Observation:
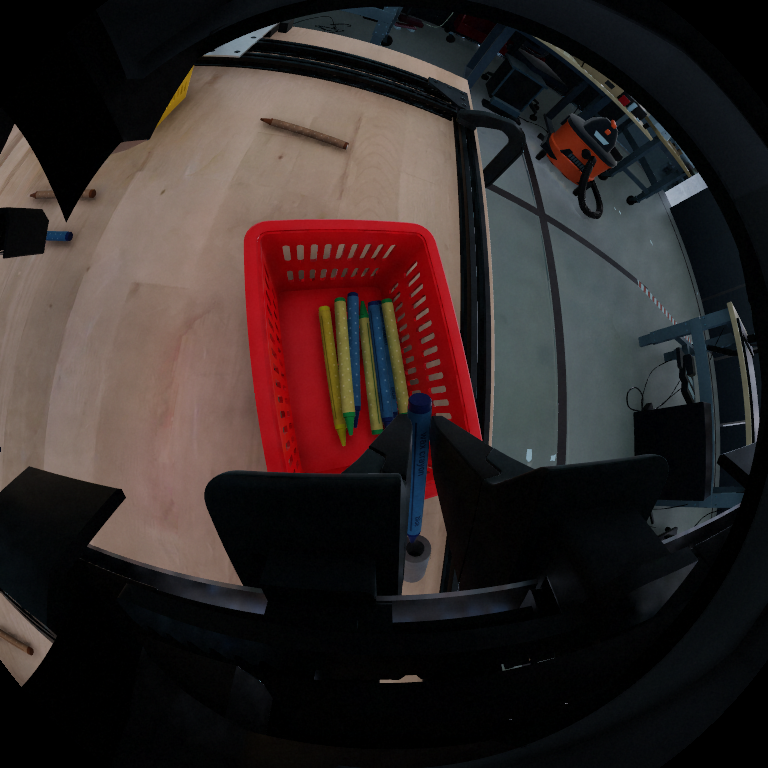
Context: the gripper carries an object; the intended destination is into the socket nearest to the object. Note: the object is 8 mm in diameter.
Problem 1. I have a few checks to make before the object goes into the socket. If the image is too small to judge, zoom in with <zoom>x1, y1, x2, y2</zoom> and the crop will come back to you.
<zoom>370, 480, 470, 580</zoom>
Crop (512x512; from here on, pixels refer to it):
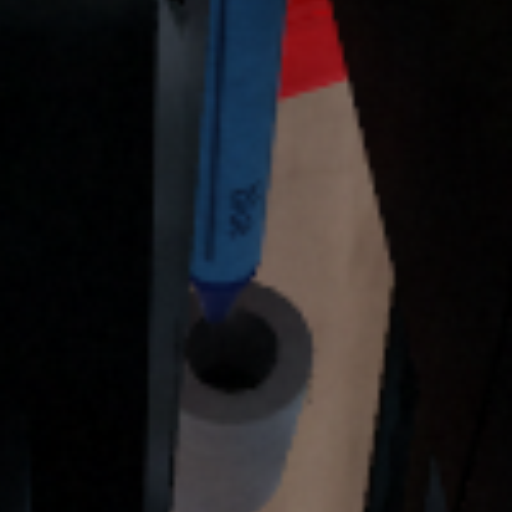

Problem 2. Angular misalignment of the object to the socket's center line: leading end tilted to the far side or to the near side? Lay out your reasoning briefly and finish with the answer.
Leading end at (215, 317)
30 mm back along its center line: (226, 155)
If it were straight, that would be at (231, 187)
The difference has a component of 31.7 px to the far side
At about 9.96 px/mm, that's 31.7 / 9.96 = 3.2 mm
Its tail end leans asin(3.2 / 30) = 6° that way, so its leading end points to the near side
=> near side

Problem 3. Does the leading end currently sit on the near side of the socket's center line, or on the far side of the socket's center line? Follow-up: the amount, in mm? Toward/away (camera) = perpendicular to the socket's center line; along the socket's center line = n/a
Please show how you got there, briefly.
Leading end at (215, 317), socket at (232, 349)
Gap along the axis ≈ 1.8 mm
Pushed straight in, it lands at (214, 323)
Its miss has a component of 24.3 px to the far side
Scale that way ≈ 8.8 px/mm
Offset = 24.3 / 8.8 = 2.8 mm
=> 2.8 mm to the far side

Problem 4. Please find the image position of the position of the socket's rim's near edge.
(226, 392)

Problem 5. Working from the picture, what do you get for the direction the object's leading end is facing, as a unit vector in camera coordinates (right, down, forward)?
[0.03, 0.83, 0.55]

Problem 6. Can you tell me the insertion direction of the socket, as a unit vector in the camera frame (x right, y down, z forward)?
[0.03, 0.77, 0.64]

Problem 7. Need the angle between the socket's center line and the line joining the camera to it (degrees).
22
